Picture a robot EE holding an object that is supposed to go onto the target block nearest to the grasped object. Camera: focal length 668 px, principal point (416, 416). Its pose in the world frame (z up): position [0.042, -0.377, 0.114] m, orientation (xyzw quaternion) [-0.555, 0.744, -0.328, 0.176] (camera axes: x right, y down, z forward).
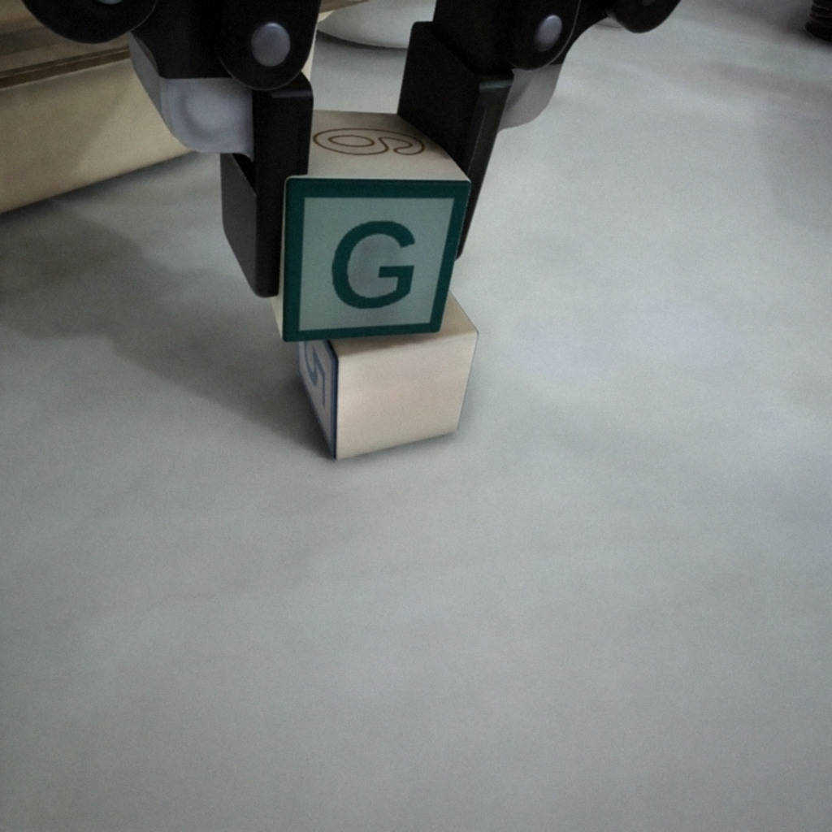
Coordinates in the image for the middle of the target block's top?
(384, 299)

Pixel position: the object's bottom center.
(345, 294)

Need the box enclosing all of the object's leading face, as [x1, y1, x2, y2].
[256, 254, 441, 345]

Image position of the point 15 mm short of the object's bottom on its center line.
(352, 224)

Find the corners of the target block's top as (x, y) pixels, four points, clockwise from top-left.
(292, 267), (423, 249), (482, 332), (335, 360)

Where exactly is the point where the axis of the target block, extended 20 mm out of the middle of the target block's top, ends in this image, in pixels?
(391, 210)

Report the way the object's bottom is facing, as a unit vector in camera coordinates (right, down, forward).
[-0.15, 0.73, 0.66]

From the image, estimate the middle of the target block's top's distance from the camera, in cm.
13.9 cm

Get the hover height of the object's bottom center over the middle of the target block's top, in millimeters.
3.0

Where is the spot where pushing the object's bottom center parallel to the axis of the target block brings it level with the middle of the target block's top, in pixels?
(345, 306)

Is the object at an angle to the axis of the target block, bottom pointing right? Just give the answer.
No

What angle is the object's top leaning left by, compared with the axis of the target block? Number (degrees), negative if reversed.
-3

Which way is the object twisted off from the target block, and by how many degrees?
Clockwise, 5°

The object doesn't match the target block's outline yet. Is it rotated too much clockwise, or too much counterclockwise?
It's rotated too much clockwise.

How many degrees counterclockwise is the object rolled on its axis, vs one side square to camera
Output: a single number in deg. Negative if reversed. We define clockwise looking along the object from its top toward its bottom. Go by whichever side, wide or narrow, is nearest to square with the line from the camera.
17

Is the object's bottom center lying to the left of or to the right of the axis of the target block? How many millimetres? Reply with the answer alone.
7.8 mm left

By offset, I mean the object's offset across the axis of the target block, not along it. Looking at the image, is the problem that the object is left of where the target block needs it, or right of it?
It's left of it.

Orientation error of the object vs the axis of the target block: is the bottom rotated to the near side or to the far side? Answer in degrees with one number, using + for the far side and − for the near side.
-4

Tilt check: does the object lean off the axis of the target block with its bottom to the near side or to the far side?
Near side

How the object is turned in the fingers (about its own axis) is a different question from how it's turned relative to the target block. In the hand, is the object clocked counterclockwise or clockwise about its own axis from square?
Clockwise

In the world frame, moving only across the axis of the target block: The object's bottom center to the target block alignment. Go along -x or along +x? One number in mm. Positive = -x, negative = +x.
-1.0

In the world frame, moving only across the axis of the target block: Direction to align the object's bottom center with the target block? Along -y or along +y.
-y

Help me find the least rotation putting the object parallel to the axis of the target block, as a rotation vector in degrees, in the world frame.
[-4, -3, 0]

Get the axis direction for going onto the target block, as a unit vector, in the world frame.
[0.00, 0.00, -1.00]

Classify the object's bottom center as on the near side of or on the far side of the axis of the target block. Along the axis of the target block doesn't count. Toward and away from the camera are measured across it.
Near side

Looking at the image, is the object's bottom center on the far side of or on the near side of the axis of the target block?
Near side

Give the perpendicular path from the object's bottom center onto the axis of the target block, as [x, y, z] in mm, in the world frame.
[1.0, -8.5, 0.0]

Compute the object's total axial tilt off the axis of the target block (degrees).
5
